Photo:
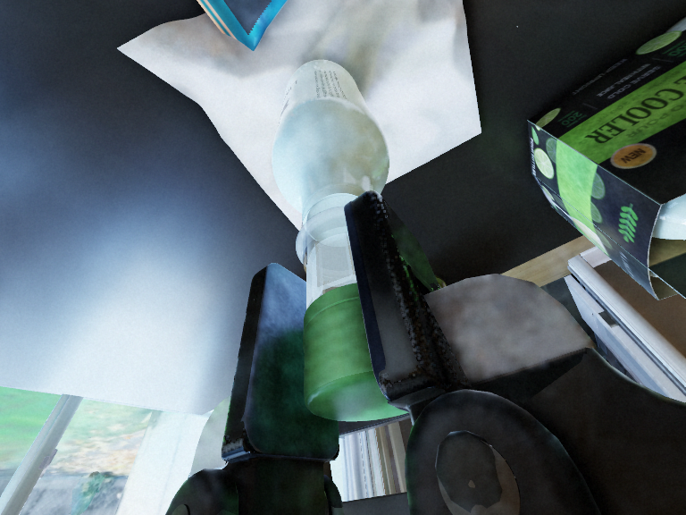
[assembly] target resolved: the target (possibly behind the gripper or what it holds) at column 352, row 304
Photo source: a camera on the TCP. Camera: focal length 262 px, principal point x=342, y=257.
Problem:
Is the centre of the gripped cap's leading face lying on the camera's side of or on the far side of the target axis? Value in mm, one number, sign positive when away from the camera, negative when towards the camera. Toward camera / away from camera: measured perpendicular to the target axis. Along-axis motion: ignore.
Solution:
+1.7
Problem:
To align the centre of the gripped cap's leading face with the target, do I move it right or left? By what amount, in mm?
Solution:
1.6 mm left
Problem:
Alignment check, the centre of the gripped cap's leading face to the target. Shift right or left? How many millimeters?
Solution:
1.6 mm left
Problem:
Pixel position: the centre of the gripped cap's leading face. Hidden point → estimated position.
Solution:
x=361, y=318
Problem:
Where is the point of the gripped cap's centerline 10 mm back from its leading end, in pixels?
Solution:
x=368, y=362
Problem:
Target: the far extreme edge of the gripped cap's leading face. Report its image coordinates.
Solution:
x=365, y=345
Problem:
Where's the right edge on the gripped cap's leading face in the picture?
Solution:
x=419, y=310
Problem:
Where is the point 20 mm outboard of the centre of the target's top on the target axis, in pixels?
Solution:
x=366, y=399
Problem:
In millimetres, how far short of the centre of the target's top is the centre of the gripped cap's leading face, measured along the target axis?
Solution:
2.9 mm
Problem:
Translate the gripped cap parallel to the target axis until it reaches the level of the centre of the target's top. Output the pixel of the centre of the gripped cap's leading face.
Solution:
x=359, y=307
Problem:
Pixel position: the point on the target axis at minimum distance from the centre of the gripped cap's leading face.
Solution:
x=354, y=315
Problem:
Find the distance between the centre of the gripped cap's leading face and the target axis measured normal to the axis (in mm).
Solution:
2.3
